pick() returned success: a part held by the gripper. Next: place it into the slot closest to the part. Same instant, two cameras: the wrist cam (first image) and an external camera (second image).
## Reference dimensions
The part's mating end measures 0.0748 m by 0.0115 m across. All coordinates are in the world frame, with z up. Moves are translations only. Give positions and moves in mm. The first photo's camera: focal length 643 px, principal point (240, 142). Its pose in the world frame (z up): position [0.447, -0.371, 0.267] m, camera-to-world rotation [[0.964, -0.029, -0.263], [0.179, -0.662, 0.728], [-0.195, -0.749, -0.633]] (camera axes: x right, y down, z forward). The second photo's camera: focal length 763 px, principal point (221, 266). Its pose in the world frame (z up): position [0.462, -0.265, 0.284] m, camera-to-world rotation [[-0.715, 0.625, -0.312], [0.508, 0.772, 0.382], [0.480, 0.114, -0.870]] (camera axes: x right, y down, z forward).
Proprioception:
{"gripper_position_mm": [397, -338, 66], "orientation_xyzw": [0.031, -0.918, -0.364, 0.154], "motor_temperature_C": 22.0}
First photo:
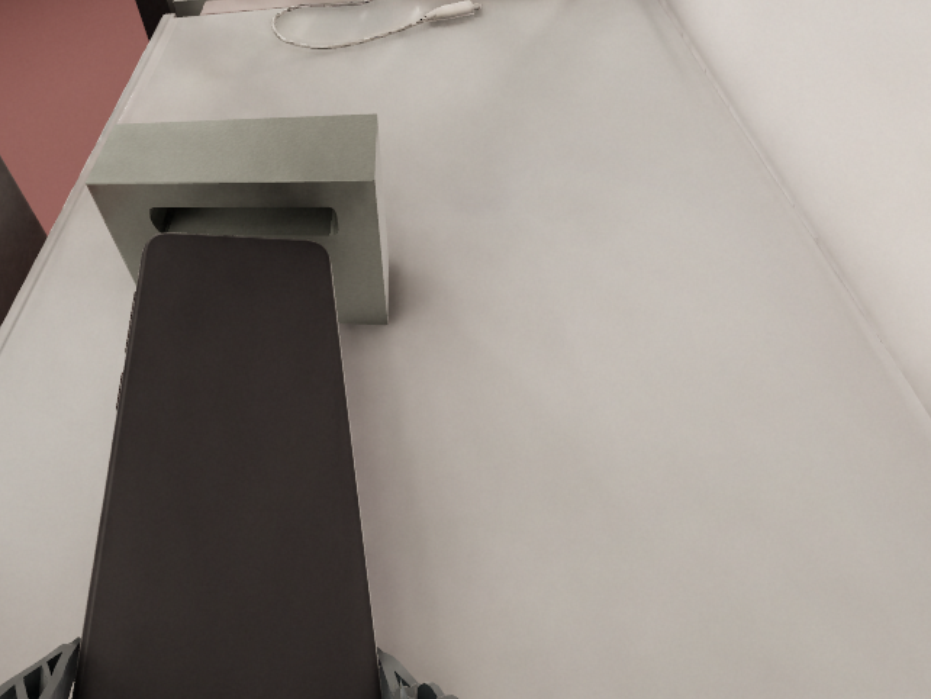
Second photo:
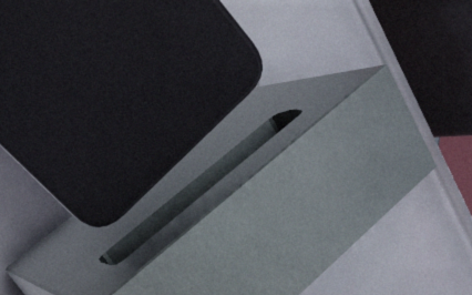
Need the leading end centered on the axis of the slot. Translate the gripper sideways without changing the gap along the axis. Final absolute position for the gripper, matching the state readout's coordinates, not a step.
[397, -338, 66]
